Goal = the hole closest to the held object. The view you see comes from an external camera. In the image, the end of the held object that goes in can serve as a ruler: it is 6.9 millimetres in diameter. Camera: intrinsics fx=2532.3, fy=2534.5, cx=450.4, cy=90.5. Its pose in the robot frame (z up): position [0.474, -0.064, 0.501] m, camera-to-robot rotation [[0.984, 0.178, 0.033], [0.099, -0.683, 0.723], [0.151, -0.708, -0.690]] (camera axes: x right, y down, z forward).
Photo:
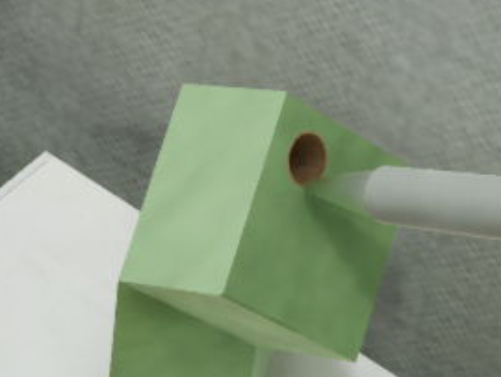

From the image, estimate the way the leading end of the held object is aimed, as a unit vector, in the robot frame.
[-0.74, 0.43, -0.52]
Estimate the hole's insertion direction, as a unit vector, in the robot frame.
[-0.75, 0.42, -0.52]
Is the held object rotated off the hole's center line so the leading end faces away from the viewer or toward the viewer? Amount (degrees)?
0 degrees
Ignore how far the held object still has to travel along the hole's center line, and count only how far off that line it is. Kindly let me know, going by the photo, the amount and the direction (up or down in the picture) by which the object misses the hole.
Down, 4.9 mm
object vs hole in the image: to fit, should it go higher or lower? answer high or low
high
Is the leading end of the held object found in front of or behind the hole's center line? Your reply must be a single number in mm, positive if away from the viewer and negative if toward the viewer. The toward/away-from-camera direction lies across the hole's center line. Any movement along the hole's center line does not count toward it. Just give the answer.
-2.0
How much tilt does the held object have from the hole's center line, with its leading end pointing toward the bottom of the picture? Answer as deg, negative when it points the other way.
0
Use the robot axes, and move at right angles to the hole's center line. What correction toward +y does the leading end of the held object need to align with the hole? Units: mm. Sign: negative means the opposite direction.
4.6
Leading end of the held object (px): (307, 185)
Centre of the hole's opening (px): (307, 159)
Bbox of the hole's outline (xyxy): [289, 133, 325, 186]
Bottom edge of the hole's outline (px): (304, 186)
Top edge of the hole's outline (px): (310, 133)
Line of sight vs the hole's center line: 47 degrees
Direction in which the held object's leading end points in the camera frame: [-0.76, -0.06, 0.64]
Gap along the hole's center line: 2.5 mm
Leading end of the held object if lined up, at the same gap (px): (317, 160)
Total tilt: 1 degree
